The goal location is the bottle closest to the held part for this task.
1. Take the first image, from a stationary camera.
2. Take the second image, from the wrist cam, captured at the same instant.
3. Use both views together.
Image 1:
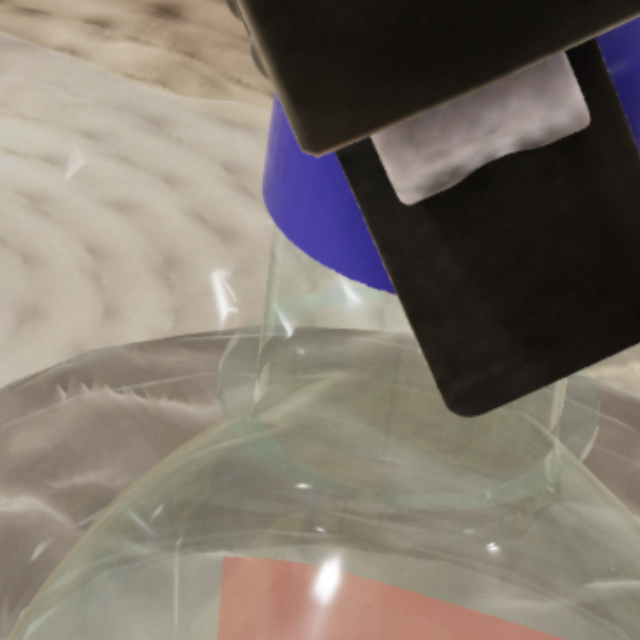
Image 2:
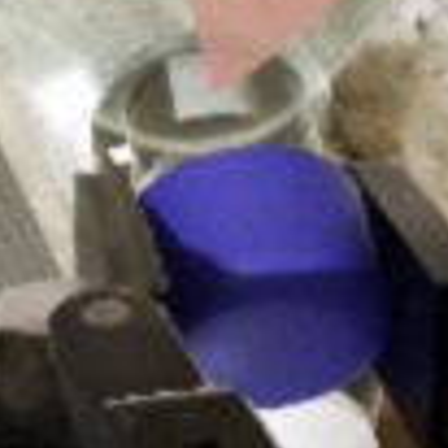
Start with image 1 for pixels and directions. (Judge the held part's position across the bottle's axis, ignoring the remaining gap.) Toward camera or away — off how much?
1.3 mm away from the camera.
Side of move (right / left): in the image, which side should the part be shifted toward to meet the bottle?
Left
